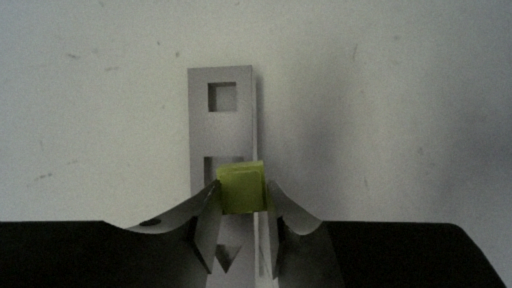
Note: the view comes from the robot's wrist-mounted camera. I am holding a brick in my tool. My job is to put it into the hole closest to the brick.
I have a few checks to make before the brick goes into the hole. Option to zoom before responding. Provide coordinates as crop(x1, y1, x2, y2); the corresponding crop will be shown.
crop(160, 90, 320, 250)
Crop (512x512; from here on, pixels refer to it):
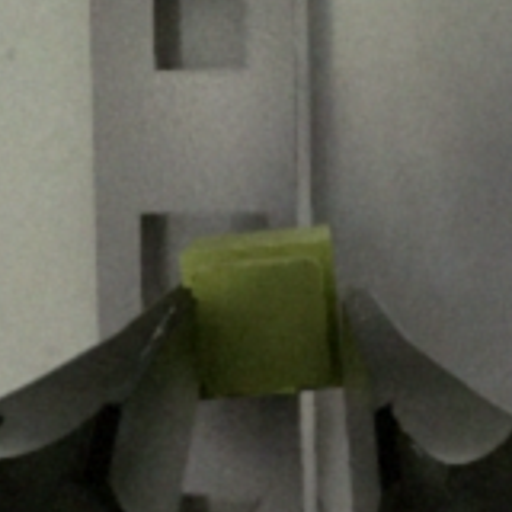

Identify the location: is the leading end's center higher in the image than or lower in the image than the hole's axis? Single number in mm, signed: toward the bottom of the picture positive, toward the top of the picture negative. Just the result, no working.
3

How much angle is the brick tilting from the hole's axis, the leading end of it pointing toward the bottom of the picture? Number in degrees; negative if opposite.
-3

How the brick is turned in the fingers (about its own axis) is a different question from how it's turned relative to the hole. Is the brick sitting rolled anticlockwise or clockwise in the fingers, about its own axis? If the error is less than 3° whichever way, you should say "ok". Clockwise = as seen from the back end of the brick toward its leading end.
Anticlockwise

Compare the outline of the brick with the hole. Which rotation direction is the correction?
Clockwise

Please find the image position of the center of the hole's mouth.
(204, 277)

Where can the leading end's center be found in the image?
(267, 297)

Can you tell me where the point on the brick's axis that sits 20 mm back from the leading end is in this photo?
(262, 322)

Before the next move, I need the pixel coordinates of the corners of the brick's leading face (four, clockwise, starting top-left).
(194, 237), (328, 225), (339, 356), (207, 367)

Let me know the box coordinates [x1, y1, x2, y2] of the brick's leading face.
[194, 225, 339, 367]

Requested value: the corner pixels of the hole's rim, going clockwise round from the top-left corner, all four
(139, 212), (268, 211), (270, 343), (142, 341)

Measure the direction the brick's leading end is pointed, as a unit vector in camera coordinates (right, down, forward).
[-0.01, -0.08, 1.00]

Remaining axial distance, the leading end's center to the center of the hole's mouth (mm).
Hard to tell from this far: about 0 to 12 mm. A closer look would settle it.

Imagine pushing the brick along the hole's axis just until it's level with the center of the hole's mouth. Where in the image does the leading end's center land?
(271, 290)

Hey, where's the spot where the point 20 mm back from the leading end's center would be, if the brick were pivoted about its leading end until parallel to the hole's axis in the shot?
(252, 318)

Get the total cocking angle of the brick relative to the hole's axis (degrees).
7°
